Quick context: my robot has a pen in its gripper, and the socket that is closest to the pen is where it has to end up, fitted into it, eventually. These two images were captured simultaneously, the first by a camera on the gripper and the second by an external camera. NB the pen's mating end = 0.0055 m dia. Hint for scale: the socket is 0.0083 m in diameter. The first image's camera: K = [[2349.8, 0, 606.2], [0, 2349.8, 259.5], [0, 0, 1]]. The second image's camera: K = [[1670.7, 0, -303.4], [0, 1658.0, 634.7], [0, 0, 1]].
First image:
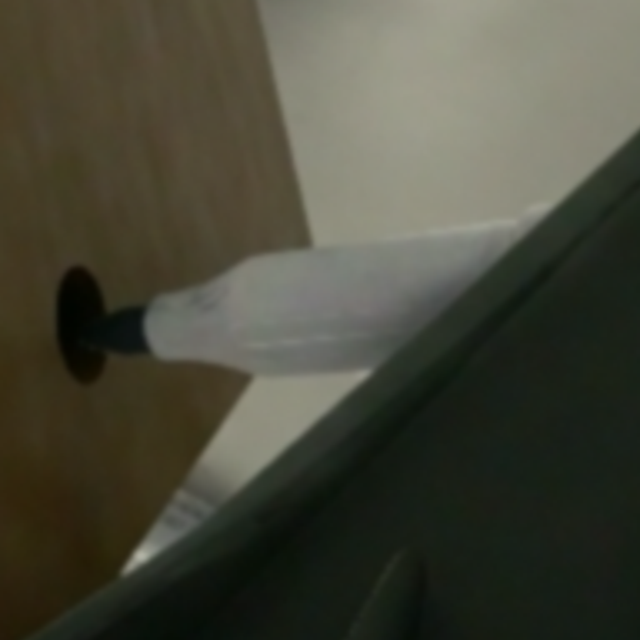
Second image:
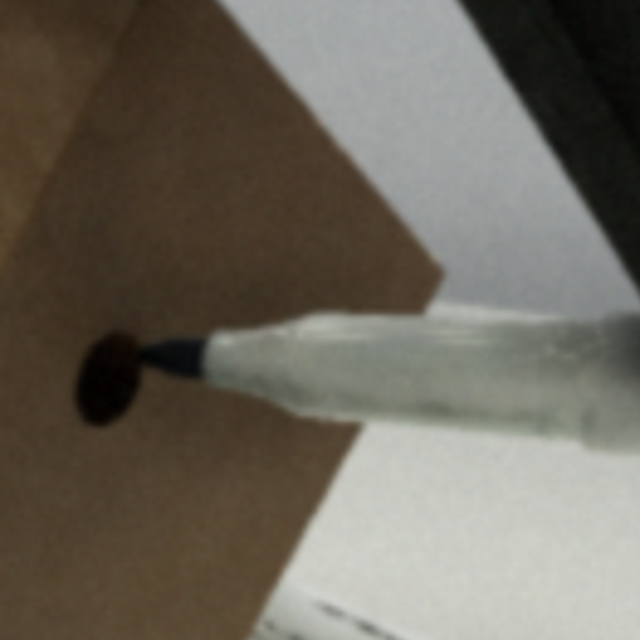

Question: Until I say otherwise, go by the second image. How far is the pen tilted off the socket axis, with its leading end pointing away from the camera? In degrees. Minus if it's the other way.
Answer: -9
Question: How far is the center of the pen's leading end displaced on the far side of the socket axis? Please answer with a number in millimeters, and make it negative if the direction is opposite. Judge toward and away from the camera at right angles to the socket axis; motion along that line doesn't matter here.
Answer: 1
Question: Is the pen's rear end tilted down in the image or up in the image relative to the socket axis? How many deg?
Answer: up, 11°
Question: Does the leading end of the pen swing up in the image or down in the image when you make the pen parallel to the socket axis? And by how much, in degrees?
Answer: up, 11°
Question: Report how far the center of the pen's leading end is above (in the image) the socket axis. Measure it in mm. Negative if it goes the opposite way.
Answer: 3
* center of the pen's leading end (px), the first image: [81, 336]
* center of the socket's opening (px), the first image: [82, 325]
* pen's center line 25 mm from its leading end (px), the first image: [395, 302]
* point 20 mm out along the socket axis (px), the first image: [358, 298]
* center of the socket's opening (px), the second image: [109, 379]
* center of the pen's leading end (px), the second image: [137, 354]
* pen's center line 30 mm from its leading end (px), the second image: [514, 378]
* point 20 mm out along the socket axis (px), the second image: [311, 441]
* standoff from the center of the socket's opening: 1 mm
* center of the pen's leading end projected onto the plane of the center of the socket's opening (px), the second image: [127, 351]
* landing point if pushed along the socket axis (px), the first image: [66, 338]
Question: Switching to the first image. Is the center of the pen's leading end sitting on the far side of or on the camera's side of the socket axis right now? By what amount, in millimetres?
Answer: camera's side, 3 mm
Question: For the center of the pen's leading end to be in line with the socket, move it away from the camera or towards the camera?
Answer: away
